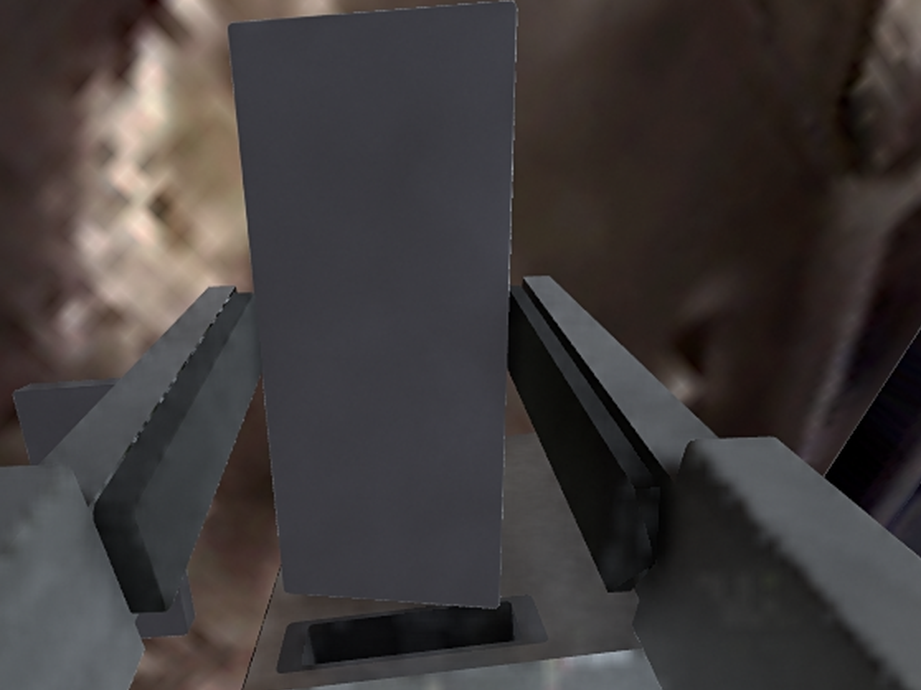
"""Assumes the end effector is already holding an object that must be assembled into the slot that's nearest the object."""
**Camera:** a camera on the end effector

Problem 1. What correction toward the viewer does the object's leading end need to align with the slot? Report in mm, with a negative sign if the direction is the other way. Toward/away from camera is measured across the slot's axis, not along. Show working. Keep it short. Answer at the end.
Leading end at (392, 585), slot at (410, 631)
Gap along the axis ≈ 8.6 mm
Pushed straight in, it lands at (397, 625)
Its miss has a component of 8.7 px away from the viewer
Scale that way ≈ 4.1 px/mm
Offset = 8.7 / 4.1 = 2.1 mm
Answer: 2.1
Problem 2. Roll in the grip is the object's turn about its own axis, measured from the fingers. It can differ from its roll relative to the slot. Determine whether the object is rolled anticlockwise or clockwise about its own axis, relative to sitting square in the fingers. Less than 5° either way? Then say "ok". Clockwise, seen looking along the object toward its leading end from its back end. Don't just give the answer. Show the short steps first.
Across its leading end, its midline runs from (290, 578) to (498, 592)
Square in the fingers, that would run from (286, 590) to (496, 580)
So it's rolled about 9° clockwise
Answer: clockwise
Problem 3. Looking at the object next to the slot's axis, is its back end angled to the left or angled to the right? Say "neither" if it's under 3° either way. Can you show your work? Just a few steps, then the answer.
Leading end at (392, 585)
50 mm back along its center line: (382, 312)
If it were straight, that would be at (353, 314)
The difference has a component of 28.8 px to the right
At about 6.4 px/mm, that's 28.8 / 6.4 = 4.5 mm
Its back end leans asin(4.5 / 50) = 5° that way, so its leading end points to the left
Answer: right
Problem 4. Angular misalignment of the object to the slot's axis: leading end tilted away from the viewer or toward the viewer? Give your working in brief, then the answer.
Leading end at (392, 585)
50 mm back along its center line: (382, 312)
If it were straight, that would be at (353, 314)
The difference has a component of 1.4 px toward the viewer
At about 1.03 px/mm, that's 1.4 / 1.03 = 1.4 mm
Its back end leans asin(1.4 / 50) = 2° that way, so its leading end points away from the viewer
Answer: away
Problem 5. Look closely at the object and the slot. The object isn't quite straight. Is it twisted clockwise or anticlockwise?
clockwise
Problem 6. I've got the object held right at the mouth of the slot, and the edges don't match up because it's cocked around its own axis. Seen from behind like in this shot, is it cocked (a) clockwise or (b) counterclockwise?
a
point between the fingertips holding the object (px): (381, 323)
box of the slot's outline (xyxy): [300, 600, 523, 666]
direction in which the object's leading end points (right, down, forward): [0.03, 0.96, 0.26]
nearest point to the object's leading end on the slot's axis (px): (405, 591)
